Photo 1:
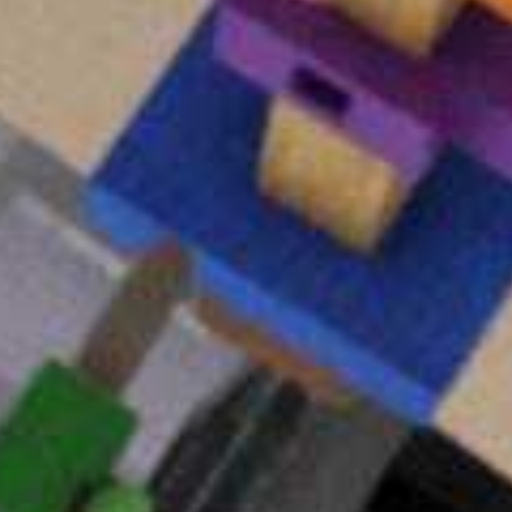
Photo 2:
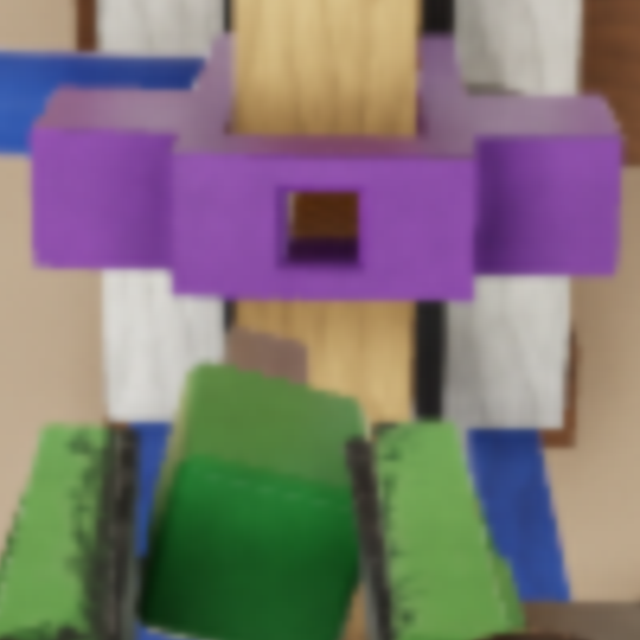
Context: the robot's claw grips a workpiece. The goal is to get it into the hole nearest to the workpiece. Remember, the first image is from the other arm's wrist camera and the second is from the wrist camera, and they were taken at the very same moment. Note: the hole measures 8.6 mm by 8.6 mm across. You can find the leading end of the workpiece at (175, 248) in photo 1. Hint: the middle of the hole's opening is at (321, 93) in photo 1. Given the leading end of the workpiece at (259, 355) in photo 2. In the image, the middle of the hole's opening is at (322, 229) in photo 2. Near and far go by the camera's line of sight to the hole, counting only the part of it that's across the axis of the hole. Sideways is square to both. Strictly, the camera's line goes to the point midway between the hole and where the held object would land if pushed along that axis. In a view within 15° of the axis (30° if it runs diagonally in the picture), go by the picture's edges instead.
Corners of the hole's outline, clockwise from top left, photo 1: (296, 62), (351, 96), (344, 124), (291, 90)
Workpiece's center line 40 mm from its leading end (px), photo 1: (44, 463)
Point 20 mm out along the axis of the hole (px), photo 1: (252, 195)
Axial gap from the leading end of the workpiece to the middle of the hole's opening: 32.4 mm
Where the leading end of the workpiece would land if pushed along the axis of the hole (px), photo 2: (275, 252)
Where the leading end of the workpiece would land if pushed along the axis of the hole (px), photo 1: (287, 83)
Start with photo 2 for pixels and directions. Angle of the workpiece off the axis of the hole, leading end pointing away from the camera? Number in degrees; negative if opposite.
3.6
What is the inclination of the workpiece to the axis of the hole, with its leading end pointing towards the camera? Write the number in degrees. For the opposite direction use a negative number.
-3.6
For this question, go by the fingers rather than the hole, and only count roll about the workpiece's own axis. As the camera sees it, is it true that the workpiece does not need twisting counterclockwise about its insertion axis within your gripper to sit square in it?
No
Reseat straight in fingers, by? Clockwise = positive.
-14.2°
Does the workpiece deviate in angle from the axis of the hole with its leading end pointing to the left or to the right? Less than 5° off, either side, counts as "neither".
neither
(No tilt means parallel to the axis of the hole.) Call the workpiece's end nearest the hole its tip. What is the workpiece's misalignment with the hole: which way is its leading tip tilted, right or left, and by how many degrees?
Left, 2.7 degrees
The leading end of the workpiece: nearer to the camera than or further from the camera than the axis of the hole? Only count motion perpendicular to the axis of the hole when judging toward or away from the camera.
Further
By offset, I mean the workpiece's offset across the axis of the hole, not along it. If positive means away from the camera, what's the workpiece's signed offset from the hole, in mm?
+3.7 mm
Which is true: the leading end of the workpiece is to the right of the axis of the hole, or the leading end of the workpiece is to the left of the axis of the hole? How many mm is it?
Left, 5.1 mm
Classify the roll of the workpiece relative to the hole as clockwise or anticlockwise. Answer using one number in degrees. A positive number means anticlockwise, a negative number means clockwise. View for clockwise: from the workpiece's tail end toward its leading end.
-14.7
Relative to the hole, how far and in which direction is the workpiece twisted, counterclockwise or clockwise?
It's twisted 14.7° clockwise.
